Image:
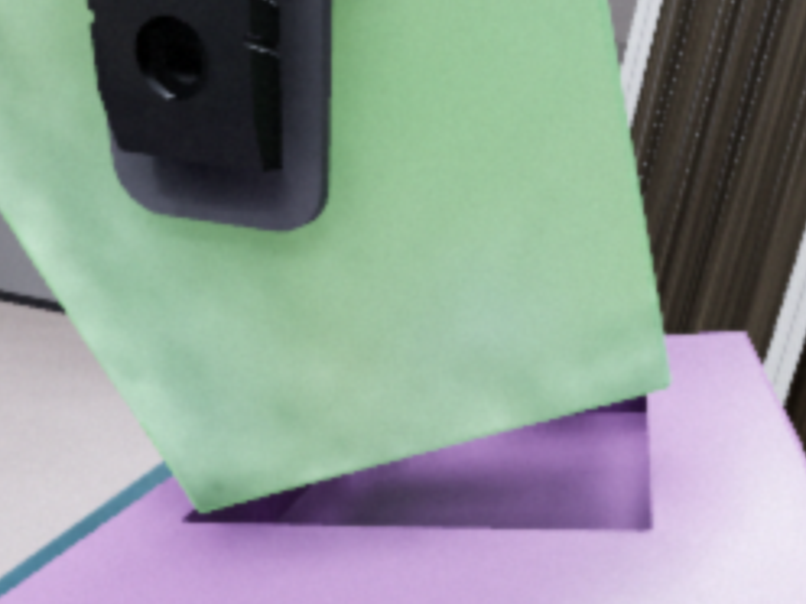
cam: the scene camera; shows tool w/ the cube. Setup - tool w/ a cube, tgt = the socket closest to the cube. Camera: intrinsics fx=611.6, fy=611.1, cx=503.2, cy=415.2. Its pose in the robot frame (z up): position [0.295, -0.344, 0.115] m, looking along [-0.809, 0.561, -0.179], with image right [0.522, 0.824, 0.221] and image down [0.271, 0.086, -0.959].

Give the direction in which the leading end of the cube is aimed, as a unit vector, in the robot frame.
[0.09, 0.53, -0.84]
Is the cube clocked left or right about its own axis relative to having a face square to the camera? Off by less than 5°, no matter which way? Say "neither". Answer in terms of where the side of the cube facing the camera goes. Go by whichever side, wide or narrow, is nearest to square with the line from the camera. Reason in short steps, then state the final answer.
Across its leading end, its midline runs from (279, 420) to (631, 319)
Square to the camera, that would run from (268, 437) to (620, 309)
So it's rolled about 13° left
Final answer: left
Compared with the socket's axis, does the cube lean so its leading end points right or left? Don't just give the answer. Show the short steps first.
Leading end at (447, 372)
50 mm back along its center line: (339, 79)
If it were straight, that would be at (395, 65)
The difference has a component of 58.2 px left
At about 6.56 px/mm, that's 58.2 / 6.56 = 8.9 mm
Its tail end leans asin(8.9 / 50) = 10° that way, so its leading end points right
Final answer: right
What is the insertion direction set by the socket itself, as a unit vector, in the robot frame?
[0.00, 0.40, -0.92]
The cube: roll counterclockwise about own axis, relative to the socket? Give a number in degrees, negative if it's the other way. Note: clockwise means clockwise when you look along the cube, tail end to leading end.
10
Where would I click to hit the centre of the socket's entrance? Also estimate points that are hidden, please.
(457, 422)
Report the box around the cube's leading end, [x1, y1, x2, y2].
[190, 280, 673, 518]
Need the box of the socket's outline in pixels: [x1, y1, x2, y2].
[171, 354, 651, 531]
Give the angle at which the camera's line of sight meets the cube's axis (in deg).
74°
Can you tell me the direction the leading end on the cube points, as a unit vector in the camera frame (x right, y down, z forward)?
[0.30, 0.88, 0.38]
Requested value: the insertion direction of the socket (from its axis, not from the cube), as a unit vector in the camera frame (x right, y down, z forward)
[0.12, 0.91, 0.39]
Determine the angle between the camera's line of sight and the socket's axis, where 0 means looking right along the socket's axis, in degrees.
67°
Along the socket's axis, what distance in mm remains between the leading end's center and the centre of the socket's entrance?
10.1 mm
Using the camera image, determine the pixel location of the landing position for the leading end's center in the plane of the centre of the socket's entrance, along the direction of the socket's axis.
(456, 421)
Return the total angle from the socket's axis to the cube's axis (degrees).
10°
